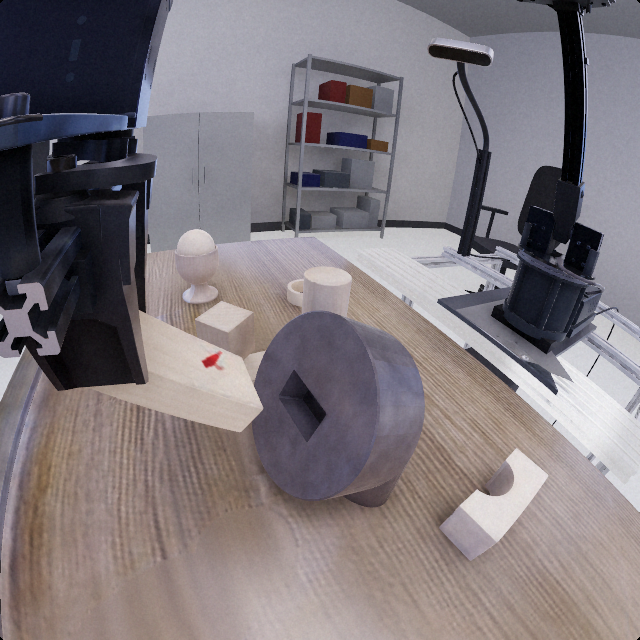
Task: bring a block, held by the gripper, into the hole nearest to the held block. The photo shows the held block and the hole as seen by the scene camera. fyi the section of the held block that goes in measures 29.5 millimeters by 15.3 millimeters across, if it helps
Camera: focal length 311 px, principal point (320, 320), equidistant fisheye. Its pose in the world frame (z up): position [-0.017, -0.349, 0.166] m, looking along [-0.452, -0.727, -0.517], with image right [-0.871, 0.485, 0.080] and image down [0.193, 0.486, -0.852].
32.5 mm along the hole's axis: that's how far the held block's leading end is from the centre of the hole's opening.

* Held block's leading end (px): (241, 393)
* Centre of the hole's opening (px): (300, 404)
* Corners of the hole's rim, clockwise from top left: (293, 368), (326, 413), (307, 442), (278, 396)
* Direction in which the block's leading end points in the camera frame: [0.60, 0.39, 0.69]
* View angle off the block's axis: 54°
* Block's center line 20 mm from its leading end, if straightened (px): (195, 387)
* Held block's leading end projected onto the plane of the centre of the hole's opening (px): (303, 399)
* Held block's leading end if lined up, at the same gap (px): (238, 398)

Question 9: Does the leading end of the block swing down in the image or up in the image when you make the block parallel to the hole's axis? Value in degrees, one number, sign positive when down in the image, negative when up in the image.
-9

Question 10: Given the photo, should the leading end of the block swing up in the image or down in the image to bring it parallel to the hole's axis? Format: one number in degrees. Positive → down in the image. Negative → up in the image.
-9

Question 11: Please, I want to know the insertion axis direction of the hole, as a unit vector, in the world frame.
[-0.88, 0.00, -0.47]

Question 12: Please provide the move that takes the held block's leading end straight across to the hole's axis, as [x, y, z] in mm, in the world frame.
[1.5, -0.2, -2.8]

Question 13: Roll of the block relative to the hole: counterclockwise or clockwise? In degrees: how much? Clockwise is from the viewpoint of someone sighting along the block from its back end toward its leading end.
5° clockwise

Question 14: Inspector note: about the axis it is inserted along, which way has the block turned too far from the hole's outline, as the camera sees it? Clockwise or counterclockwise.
clockwise

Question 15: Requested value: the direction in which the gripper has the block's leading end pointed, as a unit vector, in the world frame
[-0.76, -0.02, -0.64]

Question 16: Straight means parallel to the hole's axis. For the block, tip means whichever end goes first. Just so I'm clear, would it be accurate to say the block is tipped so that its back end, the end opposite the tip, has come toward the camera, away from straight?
Yes

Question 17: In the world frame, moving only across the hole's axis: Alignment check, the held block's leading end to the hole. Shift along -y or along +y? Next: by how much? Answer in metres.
0.0002 m -y

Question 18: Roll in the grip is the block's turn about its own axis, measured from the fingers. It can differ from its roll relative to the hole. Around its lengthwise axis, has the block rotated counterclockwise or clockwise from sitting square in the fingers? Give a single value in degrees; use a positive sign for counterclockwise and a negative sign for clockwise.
1
